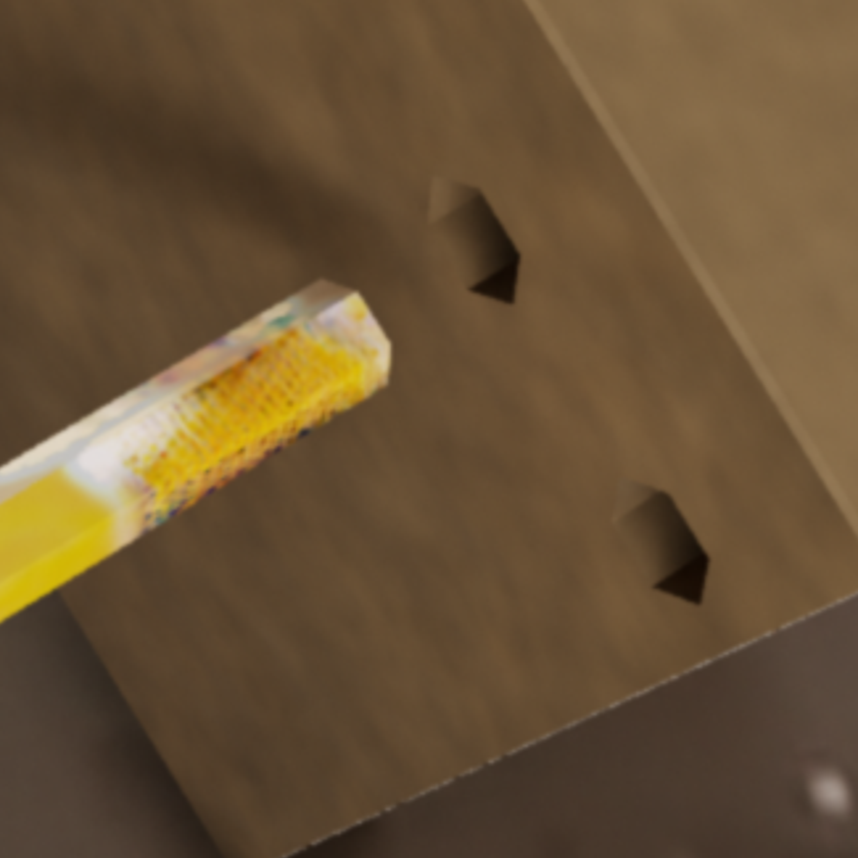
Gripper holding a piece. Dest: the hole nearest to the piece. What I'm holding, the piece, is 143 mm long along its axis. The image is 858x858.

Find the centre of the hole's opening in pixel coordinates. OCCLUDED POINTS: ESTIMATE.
(473, 240)
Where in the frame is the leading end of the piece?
(354, 331)
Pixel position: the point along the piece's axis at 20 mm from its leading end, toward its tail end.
(106, 480)
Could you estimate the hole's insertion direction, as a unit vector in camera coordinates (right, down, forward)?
[0.70, -0.44, 0.56]
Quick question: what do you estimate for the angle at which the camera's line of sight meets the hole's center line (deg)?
62°
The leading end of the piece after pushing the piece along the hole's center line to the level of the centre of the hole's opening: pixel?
(456, 270)
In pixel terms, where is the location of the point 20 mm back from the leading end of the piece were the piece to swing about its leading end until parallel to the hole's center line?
(107, 478)
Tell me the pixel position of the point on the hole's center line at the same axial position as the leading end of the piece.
(369, 301)
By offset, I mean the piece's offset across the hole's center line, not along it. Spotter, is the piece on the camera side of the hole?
No
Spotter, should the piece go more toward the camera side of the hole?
Yes
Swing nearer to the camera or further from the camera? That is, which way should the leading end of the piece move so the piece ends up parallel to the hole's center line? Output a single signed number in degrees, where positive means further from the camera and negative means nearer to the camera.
1
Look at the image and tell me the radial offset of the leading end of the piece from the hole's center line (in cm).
0.43 cm
